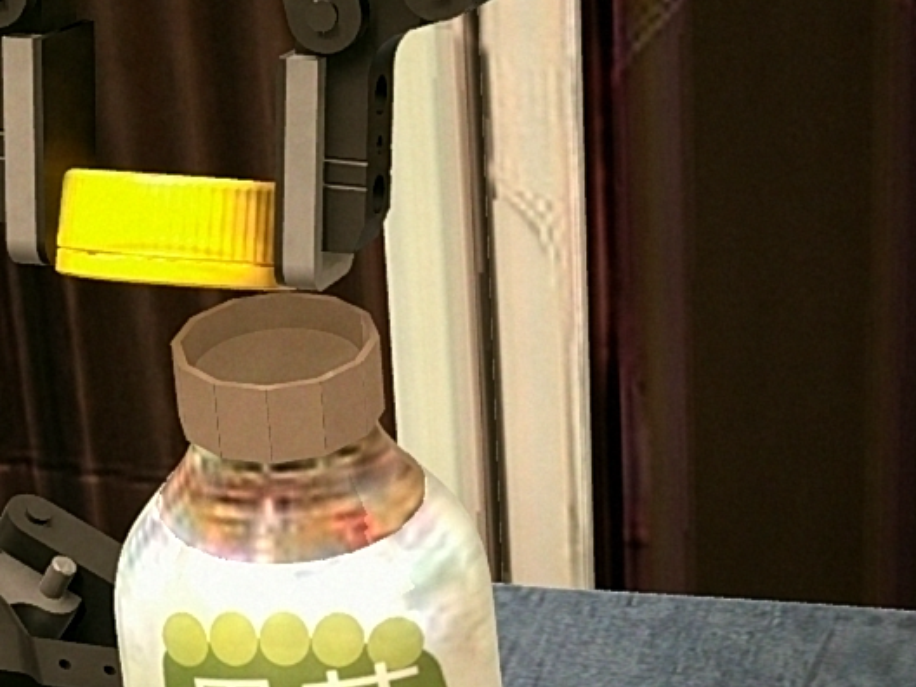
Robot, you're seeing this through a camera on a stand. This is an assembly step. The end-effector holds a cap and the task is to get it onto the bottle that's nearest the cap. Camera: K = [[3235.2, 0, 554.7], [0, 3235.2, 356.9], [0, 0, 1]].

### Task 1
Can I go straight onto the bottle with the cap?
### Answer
Not yet. Tilt the cap's rear end 9° left and 24° to the near side, pivoting on its bottom. Shift the cap 0.0147 m right and 0.0049 m to the near side. Then push it straight on.
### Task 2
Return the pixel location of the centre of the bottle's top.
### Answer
[275, 339]
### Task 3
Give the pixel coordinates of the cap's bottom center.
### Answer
[178, 280]
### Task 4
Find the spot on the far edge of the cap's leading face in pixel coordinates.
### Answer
[171, 275]
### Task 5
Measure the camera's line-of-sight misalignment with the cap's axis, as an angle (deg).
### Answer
88°
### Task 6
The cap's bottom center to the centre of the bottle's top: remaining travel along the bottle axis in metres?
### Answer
0.0097 m
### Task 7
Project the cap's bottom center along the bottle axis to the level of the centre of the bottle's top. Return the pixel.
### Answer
[183, 333]
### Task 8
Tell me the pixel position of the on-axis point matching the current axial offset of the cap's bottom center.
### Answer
[270, 286]
